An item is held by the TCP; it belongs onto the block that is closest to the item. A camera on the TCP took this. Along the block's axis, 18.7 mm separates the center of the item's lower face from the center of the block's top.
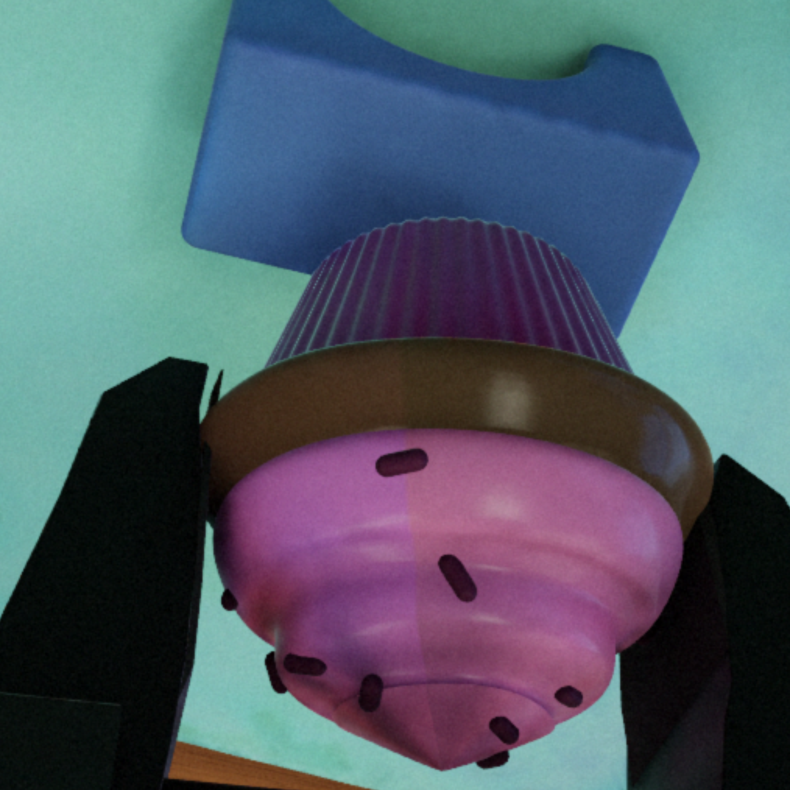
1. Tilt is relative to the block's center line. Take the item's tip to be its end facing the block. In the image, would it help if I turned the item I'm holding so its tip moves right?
No
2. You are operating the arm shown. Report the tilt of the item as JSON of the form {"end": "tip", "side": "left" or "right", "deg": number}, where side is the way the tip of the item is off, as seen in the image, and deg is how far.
{"end": "tip", "side": "right", "deg": 3}
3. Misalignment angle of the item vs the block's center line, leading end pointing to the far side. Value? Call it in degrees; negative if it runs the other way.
-20
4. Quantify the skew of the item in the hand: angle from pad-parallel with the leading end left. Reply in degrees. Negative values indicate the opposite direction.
0
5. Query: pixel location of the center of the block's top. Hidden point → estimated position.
(437, 206)
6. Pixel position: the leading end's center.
(447, 295)
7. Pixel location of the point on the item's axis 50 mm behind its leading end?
(444, 763)
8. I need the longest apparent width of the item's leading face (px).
282 px
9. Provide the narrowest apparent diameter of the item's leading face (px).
161 px
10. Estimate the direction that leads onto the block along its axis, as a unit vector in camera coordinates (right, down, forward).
[0.02, -0.53, 0.85]
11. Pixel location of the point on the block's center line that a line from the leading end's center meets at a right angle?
(443, 294)
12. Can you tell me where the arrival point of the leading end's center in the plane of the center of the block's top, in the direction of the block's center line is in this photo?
(441, 208)
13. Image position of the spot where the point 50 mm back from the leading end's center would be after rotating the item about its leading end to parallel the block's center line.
(470, 658)
